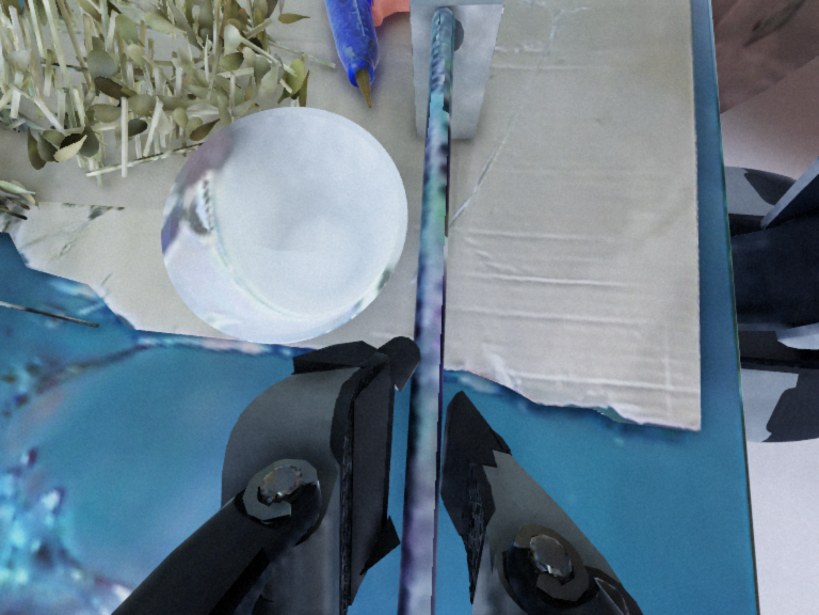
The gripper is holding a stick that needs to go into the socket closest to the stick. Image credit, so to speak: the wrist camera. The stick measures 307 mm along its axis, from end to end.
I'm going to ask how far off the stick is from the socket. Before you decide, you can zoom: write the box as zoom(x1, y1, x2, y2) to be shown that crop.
zoom(370, 0, 490, 120)
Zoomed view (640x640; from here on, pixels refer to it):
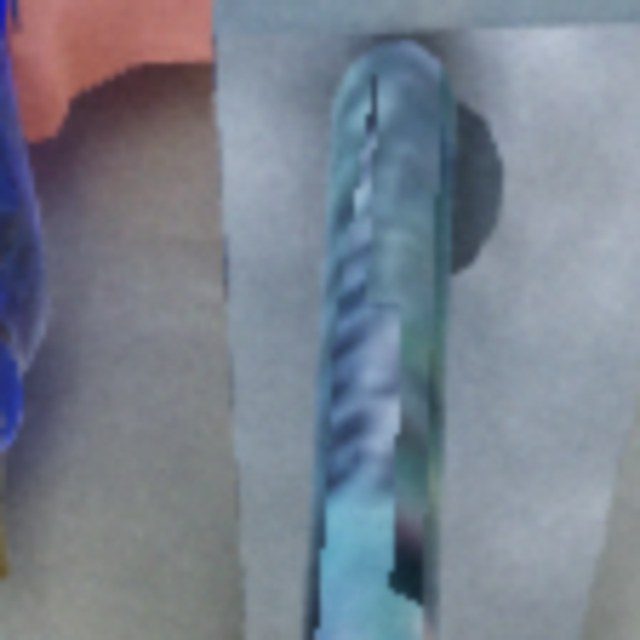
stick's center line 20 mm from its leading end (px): (383, 318)
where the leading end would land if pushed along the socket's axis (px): (394, 91)
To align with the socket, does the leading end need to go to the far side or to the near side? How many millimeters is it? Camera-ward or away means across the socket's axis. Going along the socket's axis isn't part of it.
7.6 mm to the far side
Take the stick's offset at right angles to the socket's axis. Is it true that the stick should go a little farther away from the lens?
Yes
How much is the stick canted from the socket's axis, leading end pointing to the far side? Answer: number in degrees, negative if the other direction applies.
2
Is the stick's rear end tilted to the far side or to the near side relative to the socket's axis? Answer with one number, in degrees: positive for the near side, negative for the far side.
2
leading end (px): (392, 122)
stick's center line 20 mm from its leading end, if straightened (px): (380, 329)
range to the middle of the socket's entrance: 17.9 cm
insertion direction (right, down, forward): [0.07, -0.99, 0.14]
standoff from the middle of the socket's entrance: 3.0 mm
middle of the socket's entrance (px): (416, 197)
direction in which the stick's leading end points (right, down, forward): [0.06, -0.98, 0.18]
